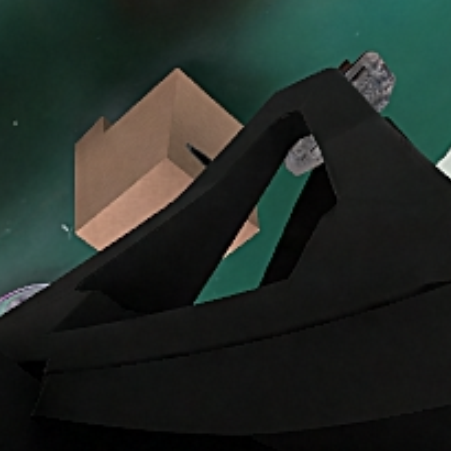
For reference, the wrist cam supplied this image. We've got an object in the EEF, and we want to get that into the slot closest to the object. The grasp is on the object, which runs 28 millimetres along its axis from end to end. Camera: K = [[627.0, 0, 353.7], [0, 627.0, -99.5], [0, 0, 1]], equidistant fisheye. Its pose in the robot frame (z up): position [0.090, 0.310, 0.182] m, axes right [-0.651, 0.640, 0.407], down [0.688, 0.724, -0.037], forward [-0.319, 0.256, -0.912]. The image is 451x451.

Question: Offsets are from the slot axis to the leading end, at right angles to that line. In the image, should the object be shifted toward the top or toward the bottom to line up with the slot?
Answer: Toward the top
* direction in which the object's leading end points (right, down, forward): [-0.67, 0.70, -0.25]
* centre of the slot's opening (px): (216, 169)

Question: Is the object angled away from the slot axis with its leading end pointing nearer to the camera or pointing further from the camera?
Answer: nearer

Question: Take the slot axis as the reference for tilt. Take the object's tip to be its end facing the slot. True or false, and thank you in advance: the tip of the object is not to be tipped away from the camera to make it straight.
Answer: False

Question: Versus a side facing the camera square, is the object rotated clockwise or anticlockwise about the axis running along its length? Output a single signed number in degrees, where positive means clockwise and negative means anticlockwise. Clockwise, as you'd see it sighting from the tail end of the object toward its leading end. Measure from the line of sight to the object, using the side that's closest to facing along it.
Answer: -30

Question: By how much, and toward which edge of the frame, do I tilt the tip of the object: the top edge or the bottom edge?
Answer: 7° toward the top edge

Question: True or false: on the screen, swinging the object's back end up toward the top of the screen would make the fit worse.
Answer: True

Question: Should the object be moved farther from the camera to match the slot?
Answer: Yes

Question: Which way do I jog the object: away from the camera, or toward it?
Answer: away

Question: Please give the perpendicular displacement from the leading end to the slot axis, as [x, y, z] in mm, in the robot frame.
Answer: [-3.8, -3.6, -12.7]
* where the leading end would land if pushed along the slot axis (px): (230, 216)
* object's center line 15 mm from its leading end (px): (340, 113)

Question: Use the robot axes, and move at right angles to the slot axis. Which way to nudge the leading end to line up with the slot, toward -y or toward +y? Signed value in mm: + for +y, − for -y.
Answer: -3.6

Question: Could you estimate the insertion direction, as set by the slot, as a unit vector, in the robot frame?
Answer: [0.96, 0.00, -0.29]

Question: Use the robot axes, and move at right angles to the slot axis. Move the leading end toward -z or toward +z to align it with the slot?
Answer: -z
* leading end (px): (288, 170)
